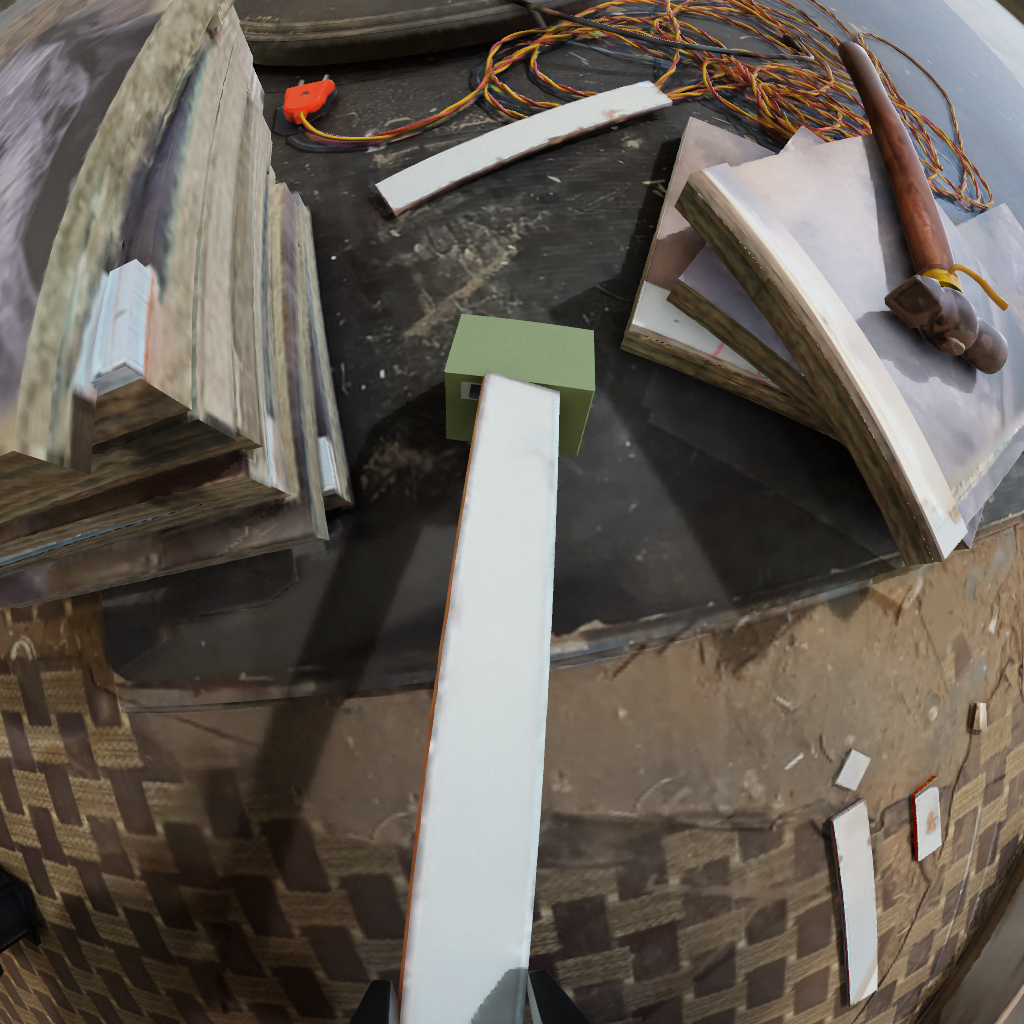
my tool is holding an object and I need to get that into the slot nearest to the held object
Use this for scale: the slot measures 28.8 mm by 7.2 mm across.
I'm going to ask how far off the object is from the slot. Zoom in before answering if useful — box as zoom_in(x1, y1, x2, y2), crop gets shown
zoom_in(450, 350, 790, 690)
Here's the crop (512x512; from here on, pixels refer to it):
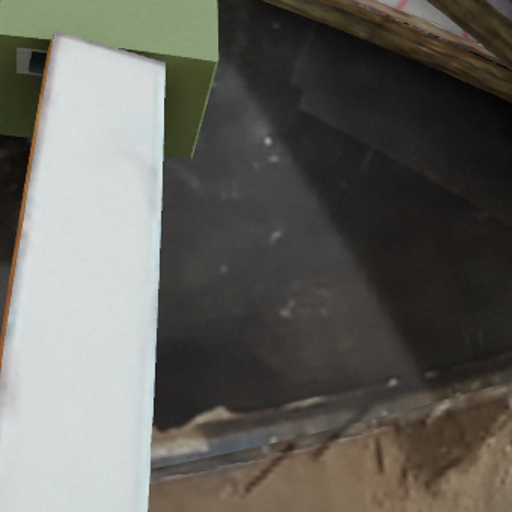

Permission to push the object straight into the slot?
No. Roll the object 13° counterclockwise, as seen from its back end. Shift the object 4.6 mm left and 6.0 mm away from the camera. Then guide it straight in.
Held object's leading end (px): (106, 54)
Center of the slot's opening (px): (85, 68)
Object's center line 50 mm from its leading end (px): (90, 223)
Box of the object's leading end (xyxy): [48, 30, 165, 79]
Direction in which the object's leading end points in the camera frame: [0.08, -0.82, 0.56]
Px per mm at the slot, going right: 4.1
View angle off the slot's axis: 43°
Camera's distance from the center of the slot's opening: 19.3 cm

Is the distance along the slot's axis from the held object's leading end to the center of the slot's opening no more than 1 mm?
Yes
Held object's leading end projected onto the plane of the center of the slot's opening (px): (107, 53)
